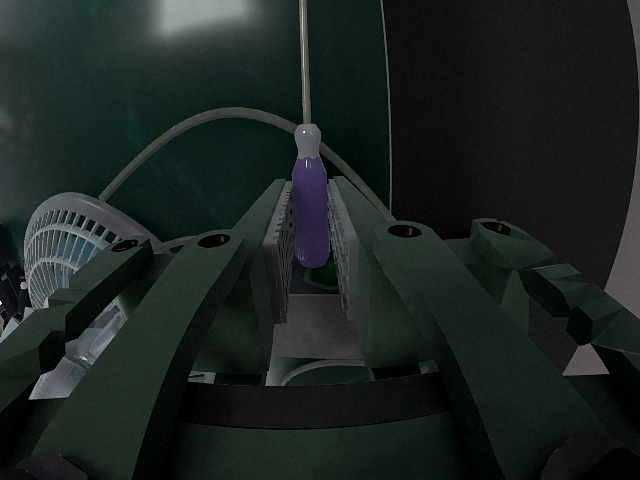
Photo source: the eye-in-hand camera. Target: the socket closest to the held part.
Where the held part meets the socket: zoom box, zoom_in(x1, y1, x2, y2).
zoom_in(190, 110, 380, 300)
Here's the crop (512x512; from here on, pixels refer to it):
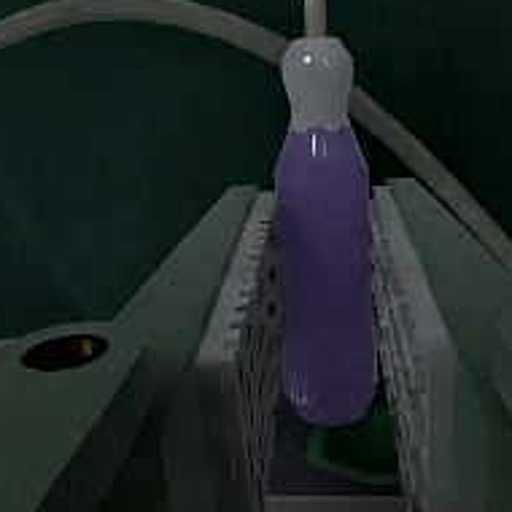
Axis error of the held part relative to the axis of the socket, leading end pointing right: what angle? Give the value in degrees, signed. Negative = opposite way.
-1
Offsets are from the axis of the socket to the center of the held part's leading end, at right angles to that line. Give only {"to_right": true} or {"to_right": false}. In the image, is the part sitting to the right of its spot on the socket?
{"to_right": false}
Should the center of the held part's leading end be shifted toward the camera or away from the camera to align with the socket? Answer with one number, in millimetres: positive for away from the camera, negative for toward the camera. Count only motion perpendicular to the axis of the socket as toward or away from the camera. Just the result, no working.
-8.5
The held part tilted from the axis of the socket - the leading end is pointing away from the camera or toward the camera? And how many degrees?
Toward, 6 degrees
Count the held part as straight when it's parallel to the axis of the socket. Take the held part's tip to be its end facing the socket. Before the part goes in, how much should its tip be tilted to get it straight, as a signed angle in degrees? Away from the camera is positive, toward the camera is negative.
+6°
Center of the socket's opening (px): (385, 440)
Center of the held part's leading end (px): (333, 414)
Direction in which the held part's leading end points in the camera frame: [0.04, 0.96, 0.28]
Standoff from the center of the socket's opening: 0.8 mm
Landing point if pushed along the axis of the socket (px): (333, 418)
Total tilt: 6 degrees
